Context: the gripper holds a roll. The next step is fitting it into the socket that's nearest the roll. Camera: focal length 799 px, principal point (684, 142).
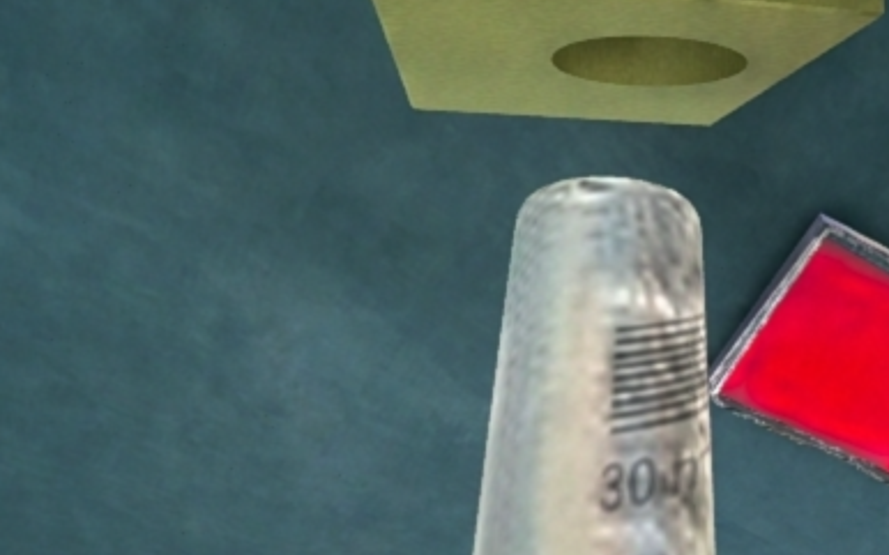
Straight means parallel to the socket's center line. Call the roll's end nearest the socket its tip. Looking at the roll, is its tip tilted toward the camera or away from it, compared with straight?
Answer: away

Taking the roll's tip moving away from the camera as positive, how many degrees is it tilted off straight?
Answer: 22.6°

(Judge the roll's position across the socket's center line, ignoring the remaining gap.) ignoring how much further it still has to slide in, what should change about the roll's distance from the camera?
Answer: make it closer

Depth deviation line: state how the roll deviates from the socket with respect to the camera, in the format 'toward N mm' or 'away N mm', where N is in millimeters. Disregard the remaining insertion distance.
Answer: away 5.9 mm
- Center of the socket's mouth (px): (649, 64)
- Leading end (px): (609, 216)
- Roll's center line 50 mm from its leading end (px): (597, 494)
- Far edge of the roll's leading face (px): (610, 252)
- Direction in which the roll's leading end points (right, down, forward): [-0.01, -0.85, 0.53]
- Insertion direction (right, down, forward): [0.01, -0.99, 0.17]
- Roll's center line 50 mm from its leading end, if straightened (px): (603, 488)
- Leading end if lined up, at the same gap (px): (647, 214)
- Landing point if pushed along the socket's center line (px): (613, 70)
